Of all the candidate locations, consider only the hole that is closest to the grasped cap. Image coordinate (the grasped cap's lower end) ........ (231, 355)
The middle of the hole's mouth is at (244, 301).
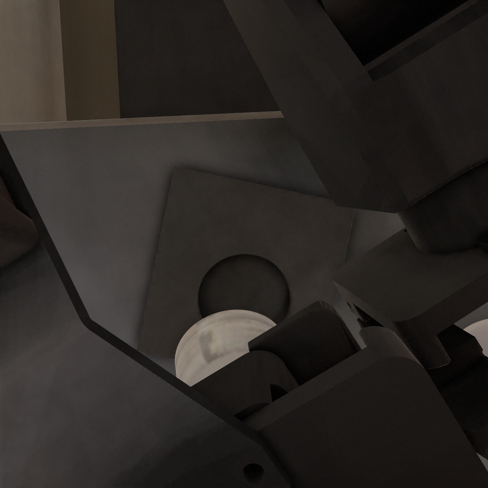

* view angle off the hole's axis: 8 degrees

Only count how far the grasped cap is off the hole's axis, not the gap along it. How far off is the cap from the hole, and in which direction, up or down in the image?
14.6 mm down

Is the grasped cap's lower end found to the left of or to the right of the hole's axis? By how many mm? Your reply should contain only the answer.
6.3 mm left

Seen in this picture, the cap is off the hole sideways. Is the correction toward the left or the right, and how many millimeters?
Toward the right, 6.3 mm
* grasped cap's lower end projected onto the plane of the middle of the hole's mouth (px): (230, 334)
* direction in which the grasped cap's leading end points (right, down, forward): [-0.17, -0.43, 0.89]
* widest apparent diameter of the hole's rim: 97 px
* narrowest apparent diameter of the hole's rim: 95 px

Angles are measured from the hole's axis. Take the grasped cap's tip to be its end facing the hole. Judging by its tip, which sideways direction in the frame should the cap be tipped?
Right

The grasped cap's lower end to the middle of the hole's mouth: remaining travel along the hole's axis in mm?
Unclear when looking along the axis: roughly 25 to 50 mm. A side view would settle it.
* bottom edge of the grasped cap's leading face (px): (227, 398)

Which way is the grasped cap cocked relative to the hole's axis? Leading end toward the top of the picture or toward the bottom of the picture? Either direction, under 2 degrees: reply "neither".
up
